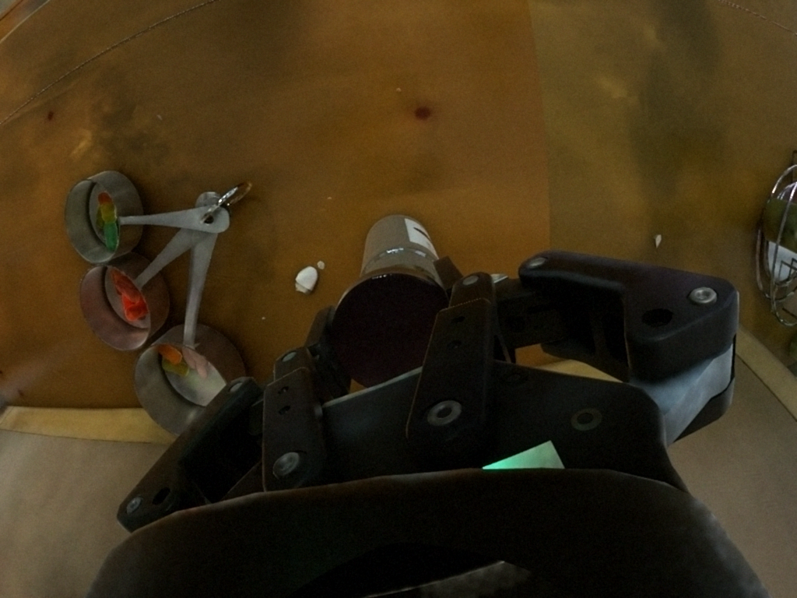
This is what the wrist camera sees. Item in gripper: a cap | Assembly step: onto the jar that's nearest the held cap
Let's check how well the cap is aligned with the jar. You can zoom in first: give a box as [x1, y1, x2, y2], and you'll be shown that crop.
[270, 200, 510, 440]
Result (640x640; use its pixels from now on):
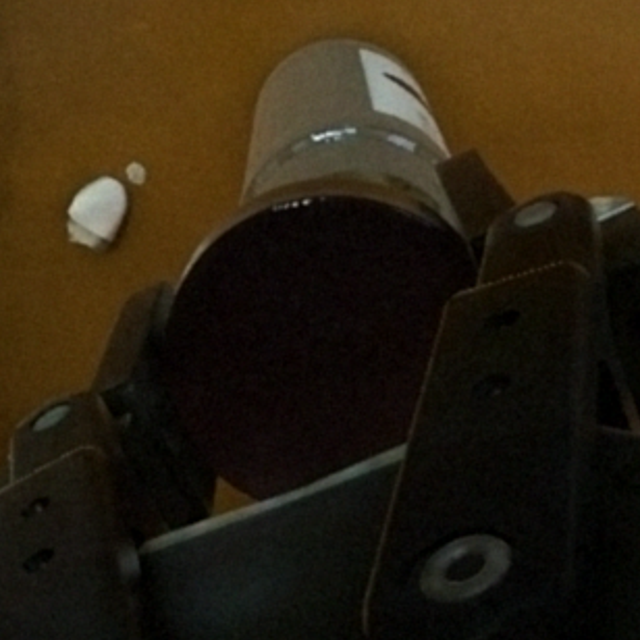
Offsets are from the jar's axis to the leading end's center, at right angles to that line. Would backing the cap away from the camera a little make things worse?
No
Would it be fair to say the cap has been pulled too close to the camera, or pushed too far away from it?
pulled
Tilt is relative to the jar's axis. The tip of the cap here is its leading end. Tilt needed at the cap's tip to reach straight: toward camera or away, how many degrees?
Toward, 8.7°
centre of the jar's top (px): (358,268)
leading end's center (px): (334,336)
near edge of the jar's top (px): (348,156)
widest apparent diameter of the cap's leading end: 321 px
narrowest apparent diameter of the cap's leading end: 301 px
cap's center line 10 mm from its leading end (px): (334,362)
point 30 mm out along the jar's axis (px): (368,358)
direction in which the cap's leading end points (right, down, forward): [-0.01, -0.27, 0.96]
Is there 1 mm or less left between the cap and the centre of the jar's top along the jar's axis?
no
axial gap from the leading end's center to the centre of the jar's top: 2.99 cm
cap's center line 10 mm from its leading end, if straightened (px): (336,373)
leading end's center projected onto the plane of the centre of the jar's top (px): (329,248)
